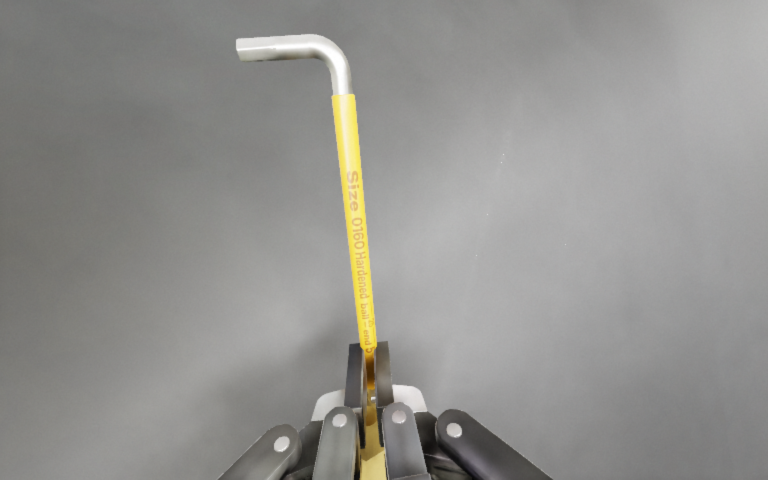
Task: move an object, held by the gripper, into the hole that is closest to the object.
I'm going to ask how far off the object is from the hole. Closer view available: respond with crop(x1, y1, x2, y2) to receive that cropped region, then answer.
crop(320, 340, 420, 440)
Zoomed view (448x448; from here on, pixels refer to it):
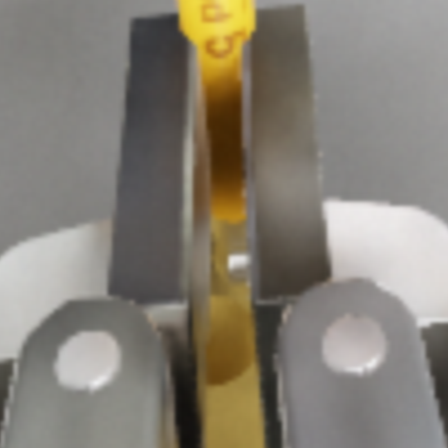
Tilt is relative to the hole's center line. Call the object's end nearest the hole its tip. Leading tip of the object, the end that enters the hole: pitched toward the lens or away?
Away
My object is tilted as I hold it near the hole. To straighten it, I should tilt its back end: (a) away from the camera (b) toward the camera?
a
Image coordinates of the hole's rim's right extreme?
(260, 337)
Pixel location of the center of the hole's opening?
(209, 339)
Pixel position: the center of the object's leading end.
(242, 268)
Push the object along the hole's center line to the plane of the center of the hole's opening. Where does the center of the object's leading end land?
(242, 276)
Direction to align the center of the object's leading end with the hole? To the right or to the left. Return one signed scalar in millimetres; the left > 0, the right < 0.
+3.8
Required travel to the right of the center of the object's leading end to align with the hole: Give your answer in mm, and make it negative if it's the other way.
-3.8
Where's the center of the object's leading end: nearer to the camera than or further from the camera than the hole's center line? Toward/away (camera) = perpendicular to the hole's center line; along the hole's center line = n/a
Further
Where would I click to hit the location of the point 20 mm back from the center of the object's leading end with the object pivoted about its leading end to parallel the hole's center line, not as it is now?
(242, 131)
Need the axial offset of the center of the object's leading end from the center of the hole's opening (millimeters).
1.2 mm
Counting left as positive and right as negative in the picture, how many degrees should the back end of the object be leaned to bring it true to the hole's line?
-4°
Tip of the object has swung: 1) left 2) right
2
